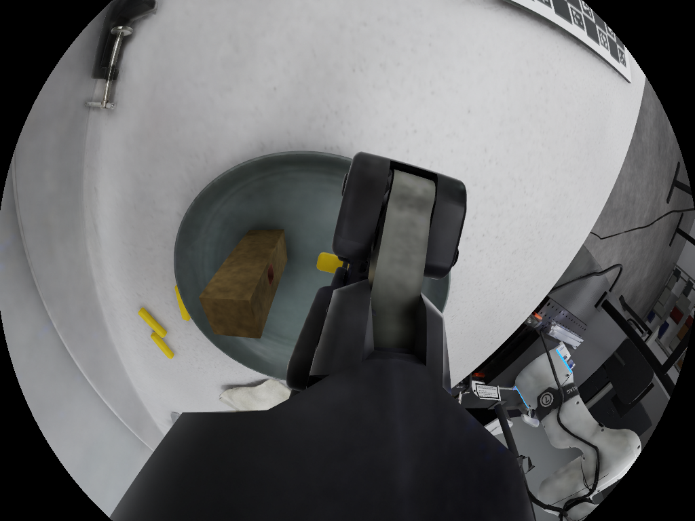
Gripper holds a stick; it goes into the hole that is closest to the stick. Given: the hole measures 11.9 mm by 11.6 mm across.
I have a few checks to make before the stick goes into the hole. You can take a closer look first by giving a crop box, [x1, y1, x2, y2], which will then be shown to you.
[240, 190, 370, 320]
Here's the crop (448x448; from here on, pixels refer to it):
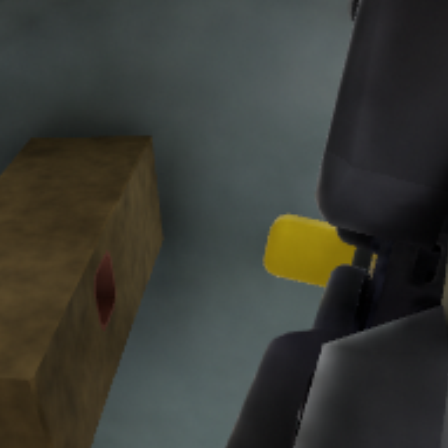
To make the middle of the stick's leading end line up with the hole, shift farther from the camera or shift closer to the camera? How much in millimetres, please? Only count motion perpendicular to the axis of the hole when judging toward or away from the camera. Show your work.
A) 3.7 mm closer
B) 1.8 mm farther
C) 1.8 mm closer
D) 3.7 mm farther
Leading end at (268, 241), hole at (105, 290)
Gap along the axis ≈ 32.7 mm
Pushed straight in, it lands at (100, 240)
Its miss has a component of 5.3 px closer to the camera
Scale that way ≈ 1.44 px/mm
Offset = 5.3 / 1.44 = 3.7 mm
Answer: D
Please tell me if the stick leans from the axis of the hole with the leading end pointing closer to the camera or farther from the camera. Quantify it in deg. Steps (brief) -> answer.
If it were straight, the stick would be seen about 85° from end-on
It's seen about 85° from end-on
Its rear end leans 85 - 85 = 0°
Answer: 0°
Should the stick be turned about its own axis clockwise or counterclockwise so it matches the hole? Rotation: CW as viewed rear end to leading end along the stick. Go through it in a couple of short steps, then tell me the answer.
Across its leading end, its midline runs from (263, 267) to (274, 215)
Matched to the hole, that would run from (264, 263) to (272, 218)
So it's rolled about 19° clockwise
Answer: Counterclockwise
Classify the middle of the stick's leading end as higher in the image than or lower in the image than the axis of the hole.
Higher
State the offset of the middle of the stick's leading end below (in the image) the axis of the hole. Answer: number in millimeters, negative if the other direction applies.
-9.6
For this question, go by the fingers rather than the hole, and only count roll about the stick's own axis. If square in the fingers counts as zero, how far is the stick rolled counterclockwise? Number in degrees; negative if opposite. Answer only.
-11
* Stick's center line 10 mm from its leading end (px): (320, 253)
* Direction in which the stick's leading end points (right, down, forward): [-0.97, -0.22, -0.04]
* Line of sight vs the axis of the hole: 74°
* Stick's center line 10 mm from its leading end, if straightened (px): (321, 241)
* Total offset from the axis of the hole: 10.3 mm
